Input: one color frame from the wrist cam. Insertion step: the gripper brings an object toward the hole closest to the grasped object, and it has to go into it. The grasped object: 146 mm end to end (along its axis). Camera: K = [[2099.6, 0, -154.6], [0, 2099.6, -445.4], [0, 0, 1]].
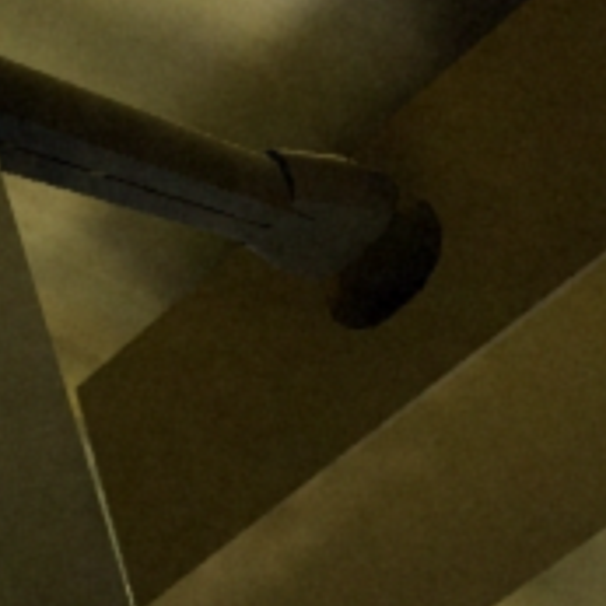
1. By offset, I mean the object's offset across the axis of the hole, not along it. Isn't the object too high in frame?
Yes

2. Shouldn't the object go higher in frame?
No

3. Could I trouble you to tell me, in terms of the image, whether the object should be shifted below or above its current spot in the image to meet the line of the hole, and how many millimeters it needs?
Below, 2.2 mm

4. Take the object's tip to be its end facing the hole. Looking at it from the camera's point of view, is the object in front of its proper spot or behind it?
behind

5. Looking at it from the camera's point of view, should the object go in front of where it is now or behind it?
front
